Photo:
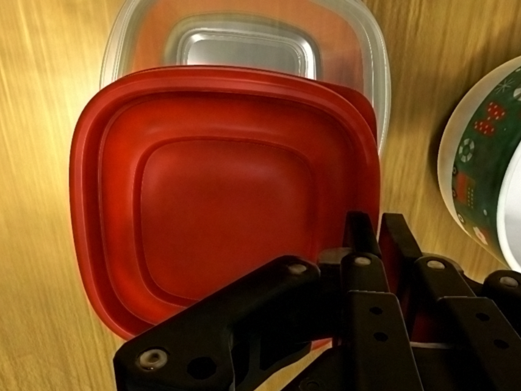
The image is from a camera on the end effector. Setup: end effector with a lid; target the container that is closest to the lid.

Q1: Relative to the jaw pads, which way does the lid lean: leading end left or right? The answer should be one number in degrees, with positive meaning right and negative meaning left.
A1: -2.1

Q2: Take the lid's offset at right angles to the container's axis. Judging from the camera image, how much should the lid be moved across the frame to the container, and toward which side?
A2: 19.1 mm toward the right

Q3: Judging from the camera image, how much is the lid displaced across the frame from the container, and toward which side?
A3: 19.1 mm toward the left

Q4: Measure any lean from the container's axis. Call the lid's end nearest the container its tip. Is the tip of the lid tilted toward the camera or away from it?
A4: away

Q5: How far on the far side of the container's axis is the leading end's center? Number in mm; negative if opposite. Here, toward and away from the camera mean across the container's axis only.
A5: +26.1

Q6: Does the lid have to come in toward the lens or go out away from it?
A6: in

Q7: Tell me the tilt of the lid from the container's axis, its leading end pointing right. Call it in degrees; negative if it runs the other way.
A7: +8.0

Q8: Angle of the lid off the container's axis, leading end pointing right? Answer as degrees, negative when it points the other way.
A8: +8.0

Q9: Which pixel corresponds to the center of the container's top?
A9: (255, 129)

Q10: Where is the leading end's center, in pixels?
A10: (233, 218)

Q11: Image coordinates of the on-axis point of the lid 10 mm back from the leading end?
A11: (230, 227)

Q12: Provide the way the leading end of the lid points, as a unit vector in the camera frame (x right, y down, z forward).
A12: [-0.02, -0.37, 0.93]

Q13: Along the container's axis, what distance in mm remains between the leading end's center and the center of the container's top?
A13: Can't tell exactly when looking along the axis: about 9 to 29 mm. A look from the side would settle it.

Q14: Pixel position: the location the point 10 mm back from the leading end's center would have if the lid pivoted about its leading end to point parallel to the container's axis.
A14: (235, 229)

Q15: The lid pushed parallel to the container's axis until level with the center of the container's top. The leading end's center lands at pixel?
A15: (230, 201)
